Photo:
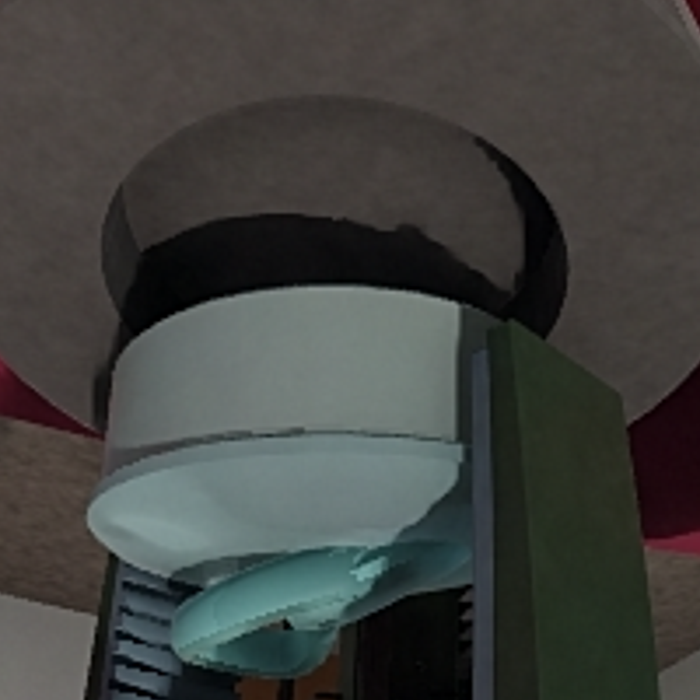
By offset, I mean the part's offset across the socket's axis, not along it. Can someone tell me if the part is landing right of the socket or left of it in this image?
It's landing right of it.
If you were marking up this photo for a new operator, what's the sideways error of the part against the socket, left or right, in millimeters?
Right, 1 mm
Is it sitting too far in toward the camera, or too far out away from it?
Too far out away from it
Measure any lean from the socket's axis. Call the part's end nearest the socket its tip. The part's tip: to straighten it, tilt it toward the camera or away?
Away, by 11.3°.
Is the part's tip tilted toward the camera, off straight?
Yes.
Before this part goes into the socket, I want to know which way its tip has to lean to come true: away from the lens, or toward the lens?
Away from the lens
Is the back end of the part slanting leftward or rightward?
It slants rightward.
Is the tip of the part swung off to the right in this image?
No.
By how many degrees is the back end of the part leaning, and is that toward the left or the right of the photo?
4.1°, toward the right.
